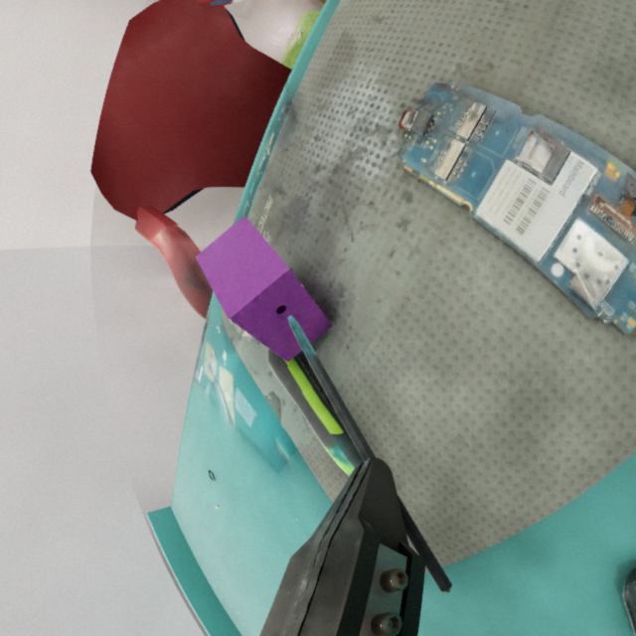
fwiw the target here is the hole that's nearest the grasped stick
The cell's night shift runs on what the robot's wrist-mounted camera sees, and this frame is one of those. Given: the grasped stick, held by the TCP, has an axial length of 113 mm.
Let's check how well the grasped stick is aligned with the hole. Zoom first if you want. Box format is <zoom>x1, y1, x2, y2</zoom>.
<zoom>220, 250, 350, 380</zoom>
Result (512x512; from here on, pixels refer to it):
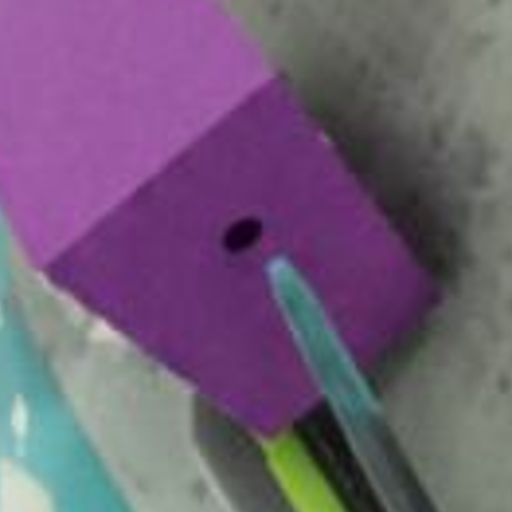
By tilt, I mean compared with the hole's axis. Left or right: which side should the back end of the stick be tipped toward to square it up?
Right
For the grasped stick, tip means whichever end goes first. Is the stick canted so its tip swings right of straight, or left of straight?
Right
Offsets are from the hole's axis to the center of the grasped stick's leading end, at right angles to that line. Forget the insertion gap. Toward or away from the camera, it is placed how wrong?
Too much toward the camera
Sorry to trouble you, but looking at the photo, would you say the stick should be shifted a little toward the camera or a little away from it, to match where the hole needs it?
away
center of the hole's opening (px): (242, 234)
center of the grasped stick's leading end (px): (277, 265)
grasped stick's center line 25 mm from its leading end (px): (388, 468)
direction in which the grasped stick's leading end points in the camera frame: [-0.44, -0.72, 0.54]
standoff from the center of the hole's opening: 10.0 mm
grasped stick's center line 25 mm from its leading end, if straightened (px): (414, 450)
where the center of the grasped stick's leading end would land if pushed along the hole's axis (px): (230, 201)
